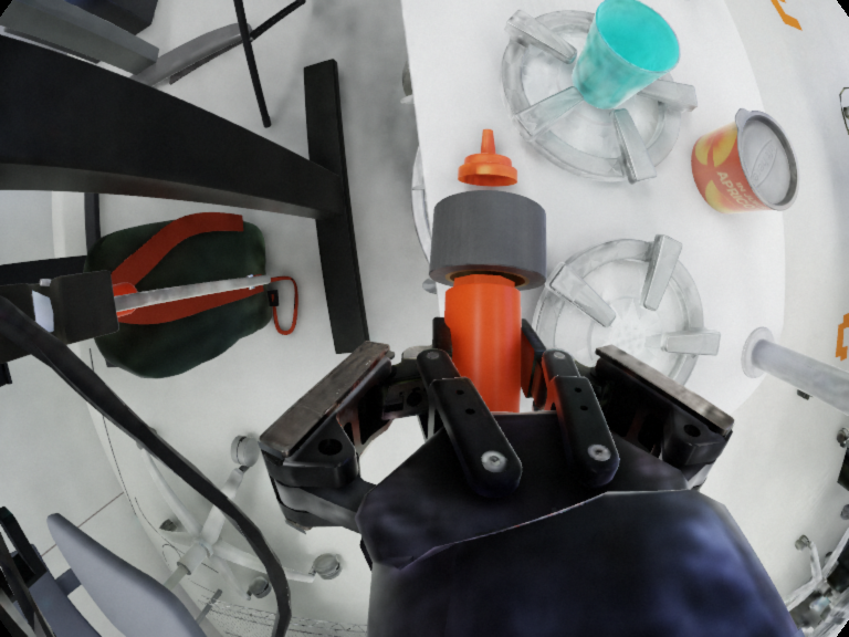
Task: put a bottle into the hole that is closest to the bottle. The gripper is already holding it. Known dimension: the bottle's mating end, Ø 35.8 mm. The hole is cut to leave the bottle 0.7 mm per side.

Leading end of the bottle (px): [483, 283]
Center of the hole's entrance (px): [487, 280]
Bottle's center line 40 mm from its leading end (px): [480, 369]
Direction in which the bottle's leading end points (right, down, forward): [0.06, -0.98, 0.18]
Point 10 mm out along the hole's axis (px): [486, 300]
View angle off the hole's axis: 77 deg
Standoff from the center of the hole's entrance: 3.5 mm
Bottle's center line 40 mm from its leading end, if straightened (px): [477, 369]
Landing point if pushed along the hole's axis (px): [483, 276]
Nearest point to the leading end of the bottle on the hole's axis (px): [487, 287]
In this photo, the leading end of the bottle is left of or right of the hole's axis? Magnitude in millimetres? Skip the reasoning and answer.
Left, 1.9 mm
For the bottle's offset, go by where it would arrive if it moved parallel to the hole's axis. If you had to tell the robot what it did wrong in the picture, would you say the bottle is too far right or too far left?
I'd say it's too far left.
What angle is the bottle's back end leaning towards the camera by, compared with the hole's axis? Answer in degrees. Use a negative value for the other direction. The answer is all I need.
+4
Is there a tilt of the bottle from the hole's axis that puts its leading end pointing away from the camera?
Yes
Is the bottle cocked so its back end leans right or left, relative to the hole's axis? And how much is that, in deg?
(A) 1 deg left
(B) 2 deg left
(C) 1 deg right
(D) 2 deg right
D
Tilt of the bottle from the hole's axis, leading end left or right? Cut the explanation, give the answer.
Left
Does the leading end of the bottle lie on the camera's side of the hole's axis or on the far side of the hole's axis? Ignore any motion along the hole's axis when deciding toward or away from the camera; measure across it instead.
Camera's side
